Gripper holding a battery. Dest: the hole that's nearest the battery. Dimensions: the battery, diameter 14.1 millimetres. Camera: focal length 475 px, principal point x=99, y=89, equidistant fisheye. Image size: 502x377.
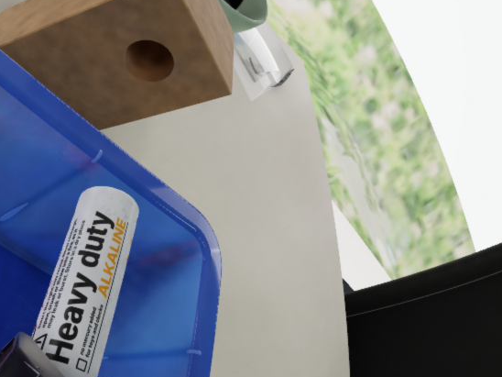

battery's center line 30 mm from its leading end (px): x=74, y=321
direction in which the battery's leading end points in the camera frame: [0.24, -0.63, 0.74]
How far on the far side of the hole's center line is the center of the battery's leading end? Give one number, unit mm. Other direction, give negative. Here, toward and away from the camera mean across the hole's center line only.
-4.7
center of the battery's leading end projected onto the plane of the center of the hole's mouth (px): x=153, y=50
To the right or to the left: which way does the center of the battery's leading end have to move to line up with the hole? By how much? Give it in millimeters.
left, 0.5 mm
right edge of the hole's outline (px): x=173, y=68
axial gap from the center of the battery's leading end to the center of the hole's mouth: 61.8 mm
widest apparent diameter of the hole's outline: 51 px
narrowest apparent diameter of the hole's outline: 41 px
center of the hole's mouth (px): x=148, y=61
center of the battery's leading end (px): x=109, y=203
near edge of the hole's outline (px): x=154, y=41
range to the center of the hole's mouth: 15.7 cm
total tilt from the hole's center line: 0.3°
